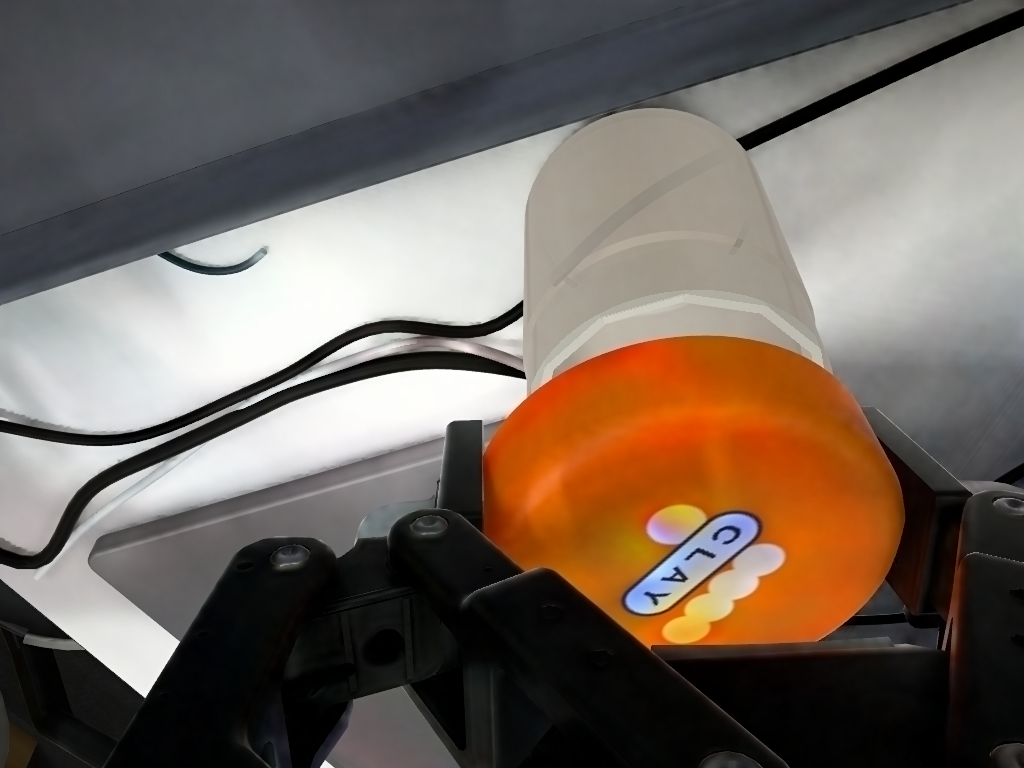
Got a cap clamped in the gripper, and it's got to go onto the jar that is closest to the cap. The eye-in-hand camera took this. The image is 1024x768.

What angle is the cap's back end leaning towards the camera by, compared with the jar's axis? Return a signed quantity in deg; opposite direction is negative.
1

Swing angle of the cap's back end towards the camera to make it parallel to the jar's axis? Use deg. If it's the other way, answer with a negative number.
-1

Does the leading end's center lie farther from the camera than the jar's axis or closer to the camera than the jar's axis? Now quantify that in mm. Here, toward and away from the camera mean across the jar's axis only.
Closer, 12.2 mm

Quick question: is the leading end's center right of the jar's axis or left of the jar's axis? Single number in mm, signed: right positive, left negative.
-4.1

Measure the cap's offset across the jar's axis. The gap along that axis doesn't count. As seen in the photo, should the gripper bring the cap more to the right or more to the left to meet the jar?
It should bring it more to the right.

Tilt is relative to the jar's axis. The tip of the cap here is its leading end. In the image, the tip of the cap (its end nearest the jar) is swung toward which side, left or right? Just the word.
left
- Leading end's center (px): (670, 490)
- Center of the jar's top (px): (678, 414)
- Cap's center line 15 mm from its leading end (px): (687, 555)
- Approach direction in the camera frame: [0.02, -0.67, 0.75]
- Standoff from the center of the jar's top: 31.8 mm
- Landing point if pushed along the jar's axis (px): (652, 376)
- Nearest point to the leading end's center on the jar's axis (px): (699, 528)
